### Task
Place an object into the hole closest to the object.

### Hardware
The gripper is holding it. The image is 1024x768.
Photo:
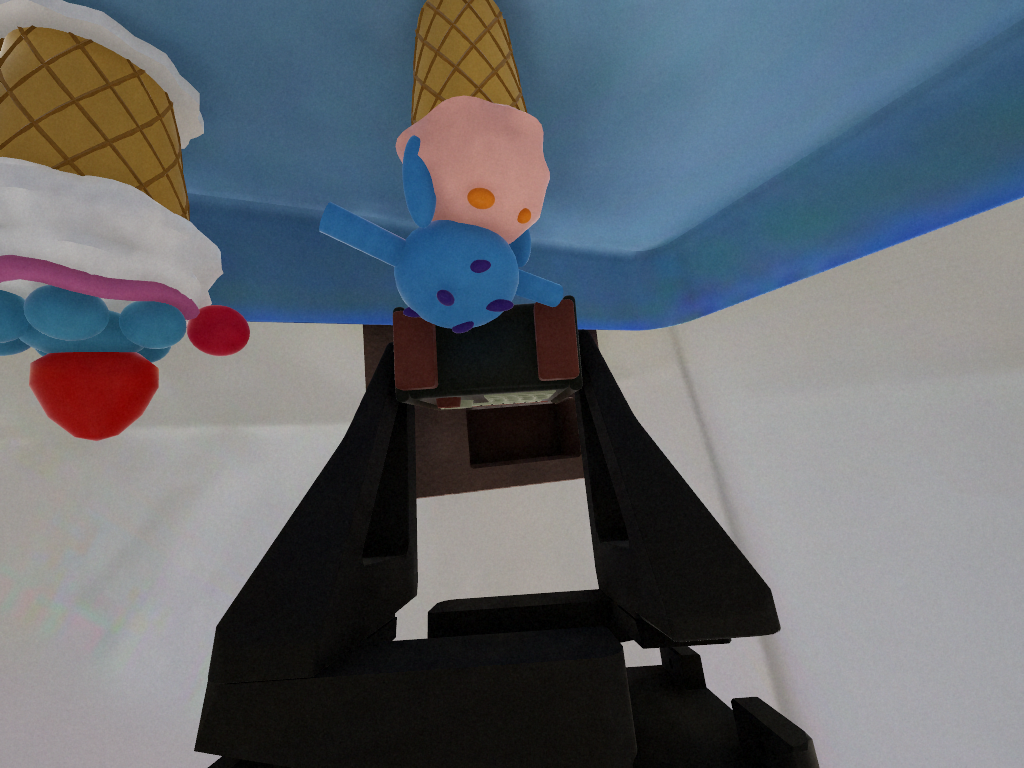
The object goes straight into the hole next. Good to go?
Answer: Not yet. Swing the object's rear end 11° to the right and 2° toward the top of the picture, pivoting on its leading end. Move the object 15.7 mm to the right and 21.9 mm toward the bottom of the picture. Then slide it straight in.
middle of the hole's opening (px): (524, 431)
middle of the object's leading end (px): (496, 376)
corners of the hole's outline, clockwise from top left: (465, 405), (574, 396), (581, 456), (470, 469)
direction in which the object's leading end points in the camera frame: [0.01, 0.11, 0.99]
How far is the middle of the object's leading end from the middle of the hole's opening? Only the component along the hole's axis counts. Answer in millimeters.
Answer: Unclear from nearly end-on: about 14 to 33 mm. A look from the side would help.
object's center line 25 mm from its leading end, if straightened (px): (506, 364)
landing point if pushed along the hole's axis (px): (490, 383)
